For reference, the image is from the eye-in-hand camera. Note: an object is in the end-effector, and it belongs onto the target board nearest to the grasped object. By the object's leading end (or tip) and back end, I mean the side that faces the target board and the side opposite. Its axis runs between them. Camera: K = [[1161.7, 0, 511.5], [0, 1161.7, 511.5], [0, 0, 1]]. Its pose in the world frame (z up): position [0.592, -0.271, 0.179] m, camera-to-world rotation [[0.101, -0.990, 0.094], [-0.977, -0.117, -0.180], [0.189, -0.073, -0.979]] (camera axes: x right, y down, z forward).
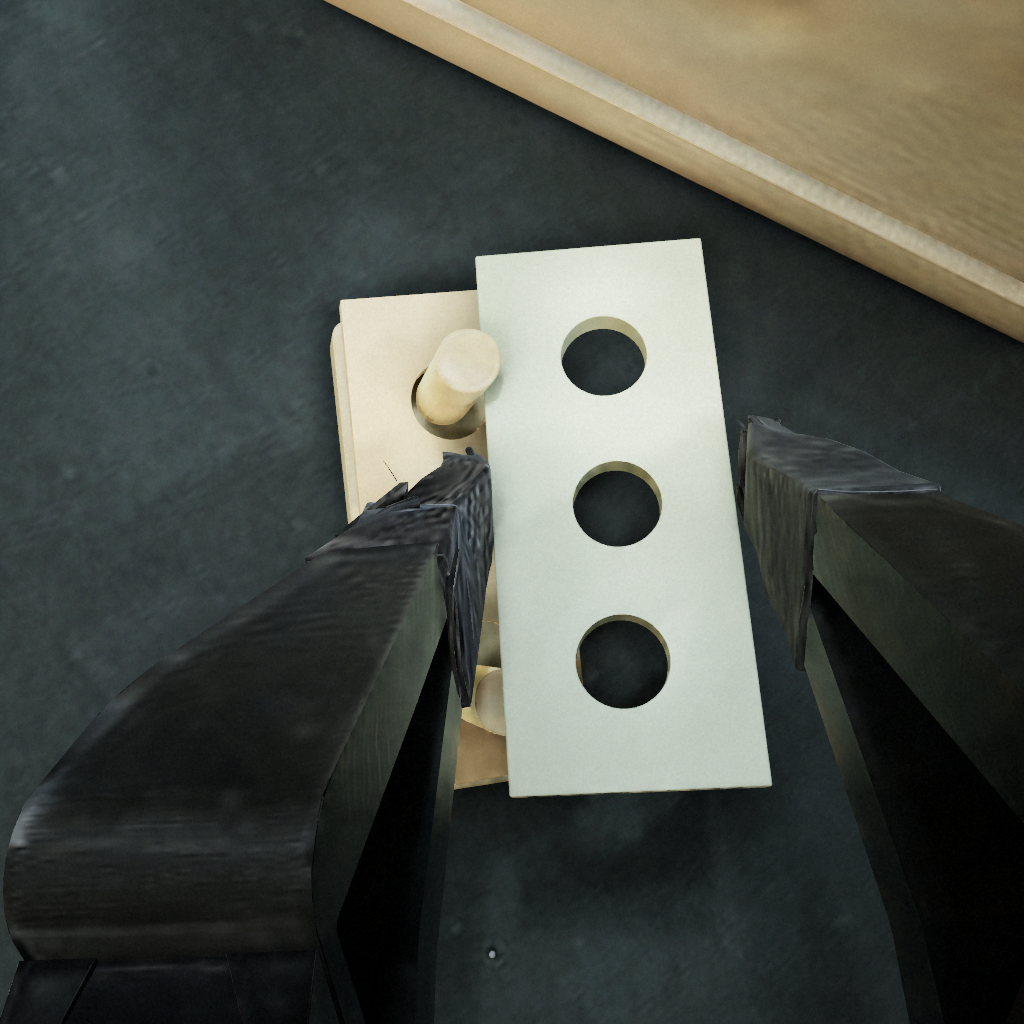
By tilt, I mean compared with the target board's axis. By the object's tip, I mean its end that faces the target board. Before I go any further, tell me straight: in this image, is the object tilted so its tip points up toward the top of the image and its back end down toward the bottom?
No

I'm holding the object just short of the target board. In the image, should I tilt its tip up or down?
Up

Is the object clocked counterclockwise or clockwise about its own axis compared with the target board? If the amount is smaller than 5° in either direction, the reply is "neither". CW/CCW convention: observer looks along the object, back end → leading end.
neither

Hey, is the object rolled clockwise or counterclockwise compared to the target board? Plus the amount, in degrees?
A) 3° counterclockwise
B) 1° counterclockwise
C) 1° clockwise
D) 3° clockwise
D

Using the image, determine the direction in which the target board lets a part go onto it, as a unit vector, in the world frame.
[0.00, 0.00, -1.00]

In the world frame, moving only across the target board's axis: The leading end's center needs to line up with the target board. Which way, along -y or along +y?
+y

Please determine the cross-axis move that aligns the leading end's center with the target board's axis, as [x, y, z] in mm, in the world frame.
[-3.5, 15.3, 0.0]

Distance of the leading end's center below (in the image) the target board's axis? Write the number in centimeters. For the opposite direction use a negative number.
-0.2

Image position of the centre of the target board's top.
(467, 534)

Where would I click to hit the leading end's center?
(612, 511)

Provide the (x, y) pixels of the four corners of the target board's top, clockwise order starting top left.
(337, 295), (543, 284), (594, 768), (385, 797)

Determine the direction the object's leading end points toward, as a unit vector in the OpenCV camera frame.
[0.05, 0.27, 0.96]

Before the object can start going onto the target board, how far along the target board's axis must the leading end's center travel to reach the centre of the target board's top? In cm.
Can't tell exactly from nearly end-on: about 1.7 to 3.5 cm. A look from the side would settle it.

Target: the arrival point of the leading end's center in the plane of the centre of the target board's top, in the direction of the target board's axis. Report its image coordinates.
(572, 521)

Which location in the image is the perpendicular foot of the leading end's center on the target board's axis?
(492, 524)
